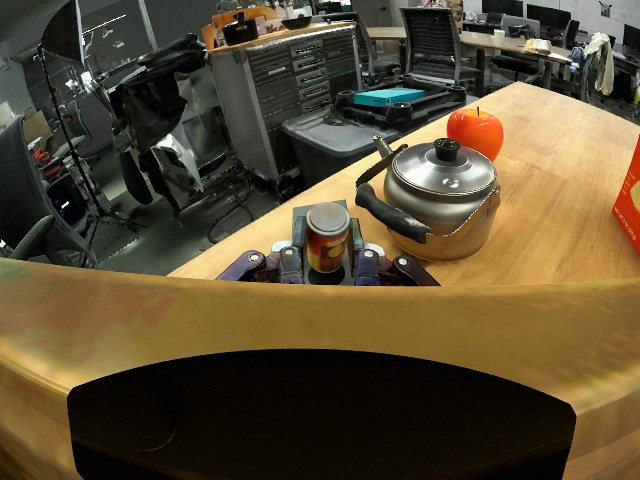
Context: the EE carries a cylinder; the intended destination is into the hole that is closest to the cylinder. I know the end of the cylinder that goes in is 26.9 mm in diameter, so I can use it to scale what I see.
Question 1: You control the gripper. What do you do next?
Tilt the cylinder's top 7° left and 15° farther from the camera, pivoting on its lower end. Shift the cylinder 2.0 mm left and 12.9 mm closer to the camera. Then guide it straight in.
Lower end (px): [325, 257]
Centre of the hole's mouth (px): [326, 274]
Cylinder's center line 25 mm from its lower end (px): [326, 239]
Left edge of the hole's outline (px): [307, 278]
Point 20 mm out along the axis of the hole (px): [322, 255]
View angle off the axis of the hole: 42°
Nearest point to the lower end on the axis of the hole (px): [325, 270]
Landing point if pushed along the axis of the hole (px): [326, 261]
